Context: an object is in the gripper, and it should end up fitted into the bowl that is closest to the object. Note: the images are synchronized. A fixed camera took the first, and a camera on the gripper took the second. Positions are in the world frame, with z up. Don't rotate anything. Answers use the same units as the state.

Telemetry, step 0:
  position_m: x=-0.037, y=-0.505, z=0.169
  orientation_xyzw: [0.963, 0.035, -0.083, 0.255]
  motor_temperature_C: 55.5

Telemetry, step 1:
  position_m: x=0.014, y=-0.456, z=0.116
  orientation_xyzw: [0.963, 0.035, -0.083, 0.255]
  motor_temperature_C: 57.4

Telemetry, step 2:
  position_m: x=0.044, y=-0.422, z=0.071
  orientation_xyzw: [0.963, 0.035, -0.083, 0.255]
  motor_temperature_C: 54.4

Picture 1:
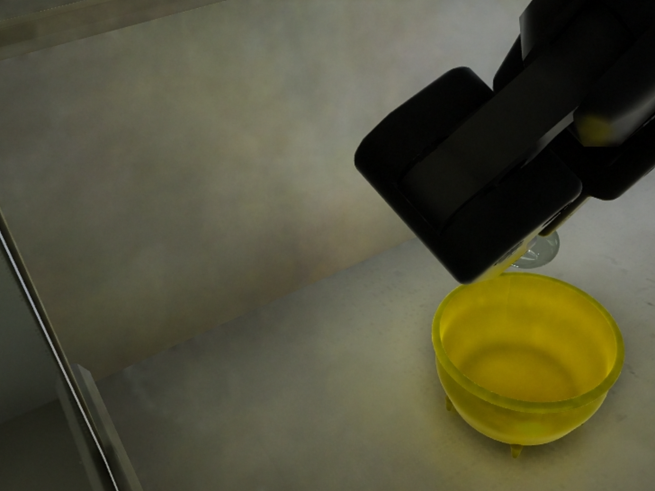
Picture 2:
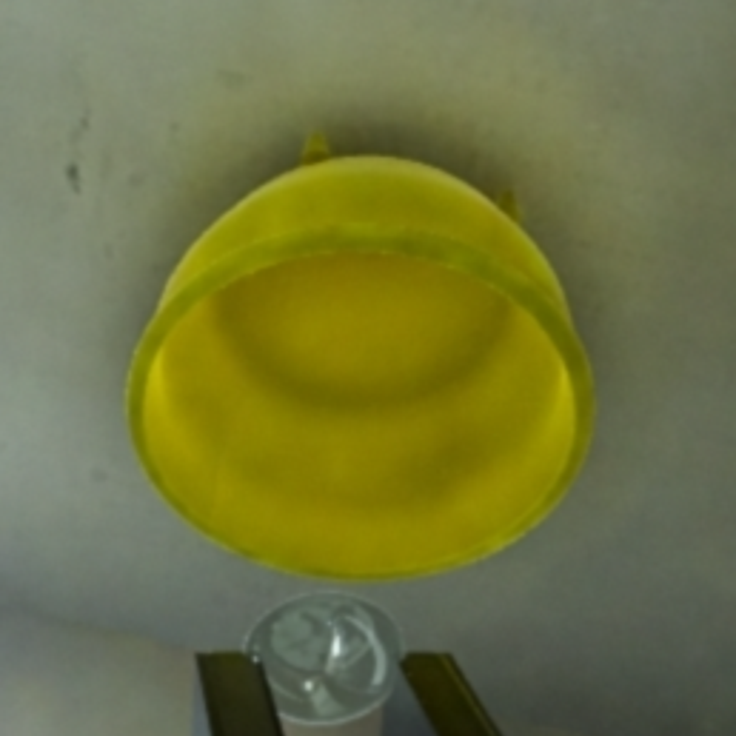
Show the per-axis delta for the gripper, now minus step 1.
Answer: x=0.030, y=0.034, z=-0.045

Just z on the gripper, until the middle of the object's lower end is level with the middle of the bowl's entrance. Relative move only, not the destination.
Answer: x=0.000, y=0.000, z=-0.030
